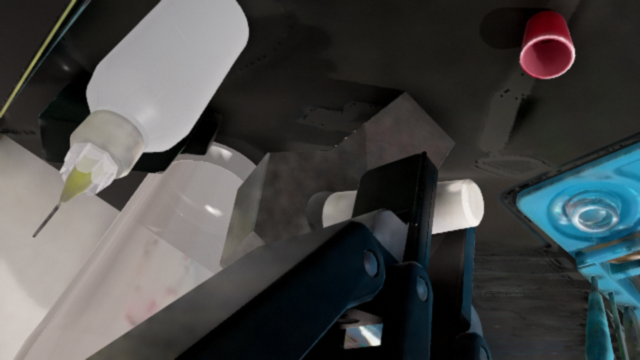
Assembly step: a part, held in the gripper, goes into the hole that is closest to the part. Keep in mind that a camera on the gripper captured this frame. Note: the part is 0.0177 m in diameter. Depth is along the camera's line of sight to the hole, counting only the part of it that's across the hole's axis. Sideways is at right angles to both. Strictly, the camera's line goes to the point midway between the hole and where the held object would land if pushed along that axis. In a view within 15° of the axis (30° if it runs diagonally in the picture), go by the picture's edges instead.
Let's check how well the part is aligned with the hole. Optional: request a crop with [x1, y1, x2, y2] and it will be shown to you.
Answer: [210, 60, 490, 340]
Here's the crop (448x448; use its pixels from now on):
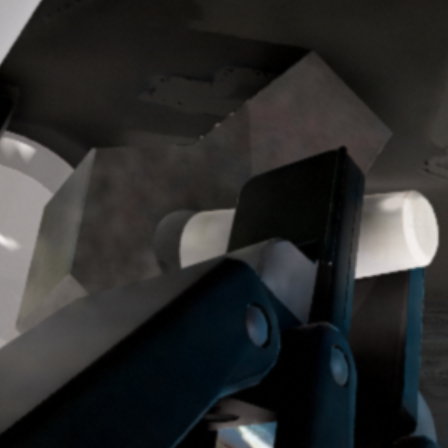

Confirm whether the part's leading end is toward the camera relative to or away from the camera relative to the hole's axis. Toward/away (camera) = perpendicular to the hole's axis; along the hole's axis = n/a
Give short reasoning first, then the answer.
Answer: Leading end at (207, 257), hole at (199, 256)
Gap along the axis ≈ 4.2 mm
Pushed straight in, it lands at (196, 267)
Its miss has a component of 9.6 px toward the camera
Scale that way ≈ 3.73 px/mm
Offset = 9.6 / 3.73 = 2.6 mm
Answer: Toward

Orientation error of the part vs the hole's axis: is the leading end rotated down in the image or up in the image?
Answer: Up

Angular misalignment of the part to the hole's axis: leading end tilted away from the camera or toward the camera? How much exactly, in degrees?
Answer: Toward, 5°
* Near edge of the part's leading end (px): (183, 280)
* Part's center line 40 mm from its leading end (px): (399, 231)
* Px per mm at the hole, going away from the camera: 3.7
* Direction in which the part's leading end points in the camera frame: [-0.77, 0.16, 0.62]
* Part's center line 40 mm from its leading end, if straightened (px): (338, 148)
